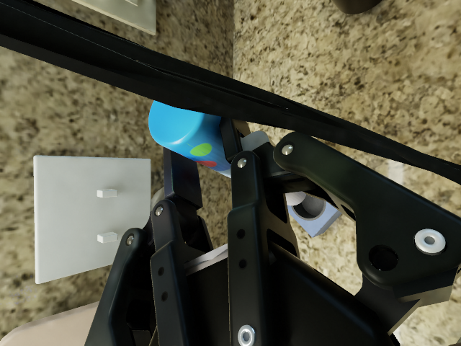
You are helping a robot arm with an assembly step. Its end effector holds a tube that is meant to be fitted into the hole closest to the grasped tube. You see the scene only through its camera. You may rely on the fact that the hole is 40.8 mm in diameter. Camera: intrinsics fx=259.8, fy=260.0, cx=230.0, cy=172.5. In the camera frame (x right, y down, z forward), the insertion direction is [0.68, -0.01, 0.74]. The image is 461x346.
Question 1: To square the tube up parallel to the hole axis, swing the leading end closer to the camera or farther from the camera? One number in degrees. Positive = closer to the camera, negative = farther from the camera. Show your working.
Leading end at (292, 191)
50 mm back along its center line: (279, 183)
If it were straight, that would be at (268, 194)
The difference has a component of 11.5 px closer to the camera
At about 0.82 px/mm, that's 11.5 / 0.82 = 14.0 mm
Its rear end leans asin(14.0 / 50) = 16° that way, so its leading end points farther from the camera
Final answer: 16

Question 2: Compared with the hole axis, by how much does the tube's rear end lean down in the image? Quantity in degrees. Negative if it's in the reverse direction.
-10

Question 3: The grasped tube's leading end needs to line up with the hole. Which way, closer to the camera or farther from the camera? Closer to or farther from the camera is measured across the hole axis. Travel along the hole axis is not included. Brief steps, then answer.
Leading end at (292, 191), hole at (307, 201)
Gap along the axis ≈ 9.6 mm
Pushed straight in, it lands at (296, 190)
Its miss has a component of 8.9 px farther from the camera
Scale that way ≈ 0.76 px/mm
Offset = 8.9 / 0.76 = 11.7 mm
Final answer: Closer

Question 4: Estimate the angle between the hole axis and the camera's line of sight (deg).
27°

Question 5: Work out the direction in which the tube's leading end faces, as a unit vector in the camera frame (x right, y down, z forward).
[0.46, 0.22, 0.86]

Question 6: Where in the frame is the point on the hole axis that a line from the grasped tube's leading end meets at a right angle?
(303, 202)
